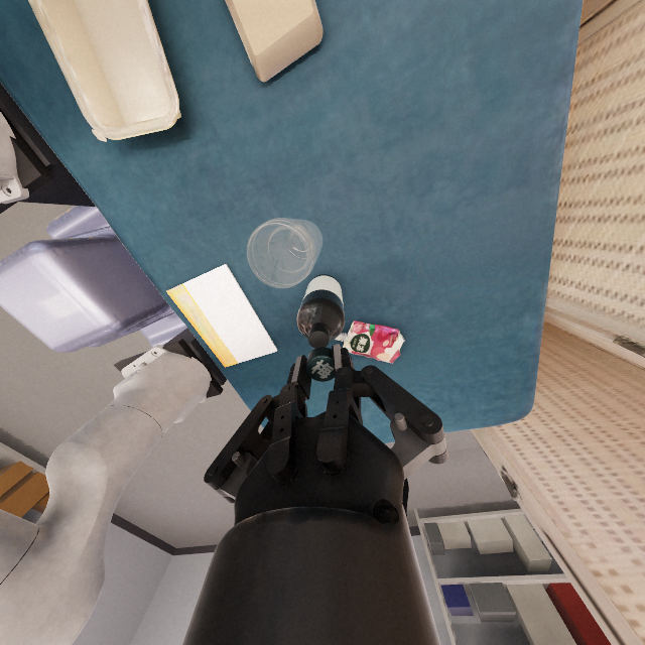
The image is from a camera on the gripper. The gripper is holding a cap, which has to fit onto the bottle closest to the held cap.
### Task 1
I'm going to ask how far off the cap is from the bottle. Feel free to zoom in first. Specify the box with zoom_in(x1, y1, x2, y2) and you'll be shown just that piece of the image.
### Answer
zoom_in(280, 290, 390, 400)
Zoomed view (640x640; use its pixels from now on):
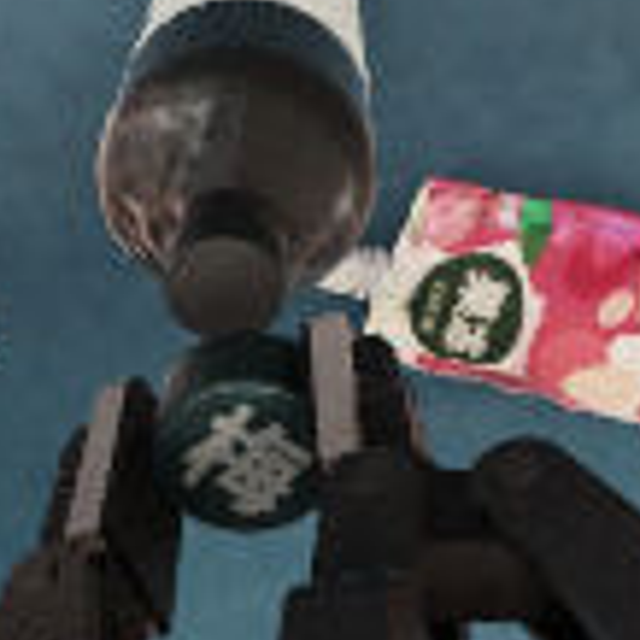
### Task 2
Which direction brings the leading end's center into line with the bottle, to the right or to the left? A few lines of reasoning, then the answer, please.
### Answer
Leading end at (248, 405), bottle at (224, 290)
Gap along the axis ≈ 35.6 mm
Pushed straight on, it lands at (256, 291)
Its miss has a component of 32.5 px to the right
Scale that way ≈ 5.12 px/mm
Offset = 32.5 / 5.12 = 6.3 mm
=> Left
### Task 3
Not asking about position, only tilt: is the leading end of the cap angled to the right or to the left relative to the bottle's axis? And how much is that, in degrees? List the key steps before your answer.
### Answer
Leading end at (248, 405)
10 mm back along its center line: (246, 442)
If it were straight, that would be at (245, 444)
The difference has a component of 1.4 px to the right
At about 6.27 px/mm, that's 1.4 / 6.27 = 0.2 mm
Its tail end leans asin(0.2 / 10) = 1° that way, so its leading end points to the left
=> 1° left
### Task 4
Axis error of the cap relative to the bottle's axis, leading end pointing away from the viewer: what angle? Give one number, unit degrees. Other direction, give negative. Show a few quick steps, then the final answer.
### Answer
Leading end at (248, 405)
10 mm back along its center line: (246, 442)
If it were straight, that would be at (245, 444)
The difference has a component of 1.8 px toward the viewer
At about 4.95 px/mm, that's 1.8 / 4.95 = 0.4 mm
Its tail end leans asin(0.4 / 10) = 2° that way, so its leading end points away from the viewer
=> 2
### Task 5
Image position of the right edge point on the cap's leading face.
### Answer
(336, 412)
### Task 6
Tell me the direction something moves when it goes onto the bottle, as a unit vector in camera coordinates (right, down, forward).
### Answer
[0.05, -0.45, 0.89]
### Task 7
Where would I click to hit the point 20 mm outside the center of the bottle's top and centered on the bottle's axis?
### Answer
(216, 349)
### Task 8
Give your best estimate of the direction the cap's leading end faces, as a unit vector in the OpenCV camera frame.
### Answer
[0.02, -0.42, 0.91]
